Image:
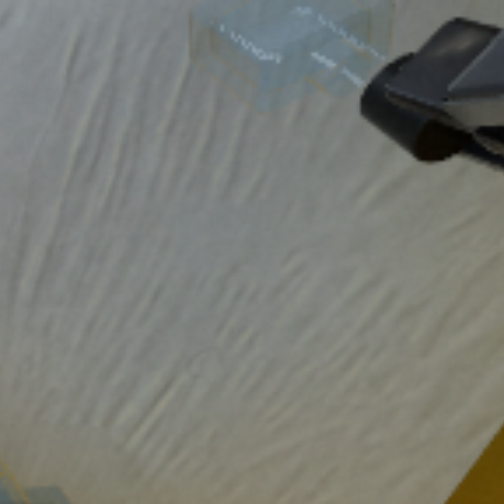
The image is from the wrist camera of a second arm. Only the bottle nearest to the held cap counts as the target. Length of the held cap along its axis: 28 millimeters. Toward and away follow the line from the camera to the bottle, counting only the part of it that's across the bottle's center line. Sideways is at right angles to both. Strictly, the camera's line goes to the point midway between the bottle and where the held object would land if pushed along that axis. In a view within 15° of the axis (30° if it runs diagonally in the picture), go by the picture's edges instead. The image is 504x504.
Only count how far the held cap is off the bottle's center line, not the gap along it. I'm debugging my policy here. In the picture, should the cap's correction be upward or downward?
Downward

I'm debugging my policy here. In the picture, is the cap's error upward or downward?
Upward

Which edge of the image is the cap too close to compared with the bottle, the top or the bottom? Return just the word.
top
